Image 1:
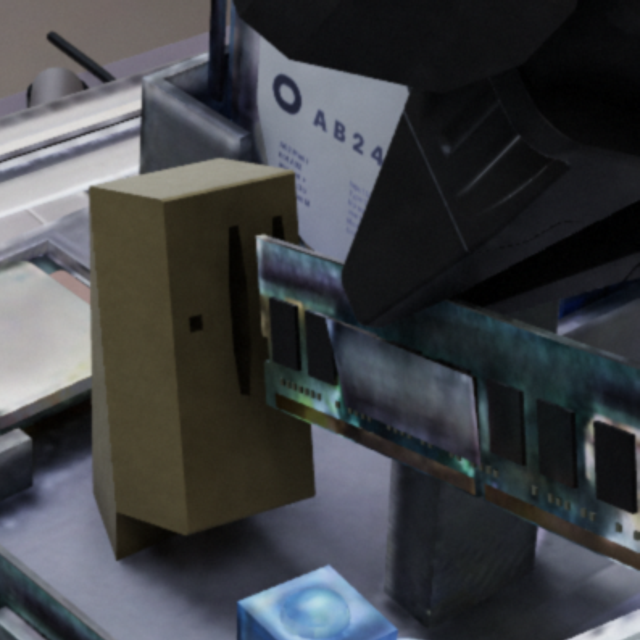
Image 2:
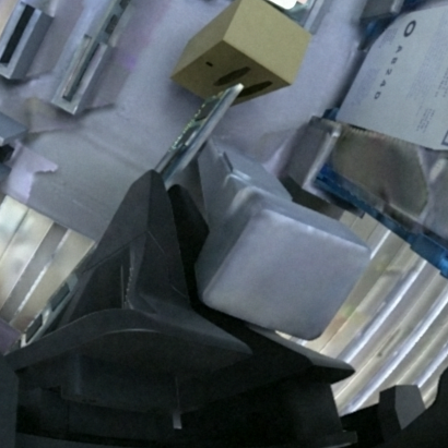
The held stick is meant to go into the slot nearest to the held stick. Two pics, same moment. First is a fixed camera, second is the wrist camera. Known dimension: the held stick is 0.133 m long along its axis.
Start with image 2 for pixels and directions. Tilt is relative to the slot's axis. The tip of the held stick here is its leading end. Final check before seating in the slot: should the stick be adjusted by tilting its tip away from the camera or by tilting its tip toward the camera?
It should be adjusted by tilting its tip 3.3° toward the camera.
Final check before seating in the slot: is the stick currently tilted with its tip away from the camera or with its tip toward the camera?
It is tilted with its tip 3.3° away from the camera.
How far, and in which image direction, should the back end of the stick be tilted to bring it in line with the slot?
10.8° to the right
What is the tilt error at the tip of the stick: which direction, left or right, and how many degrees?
Right, 10.8°
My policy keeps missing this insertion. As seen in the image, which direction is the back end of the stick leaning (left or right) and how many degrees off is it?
Left, 10.8 degrees
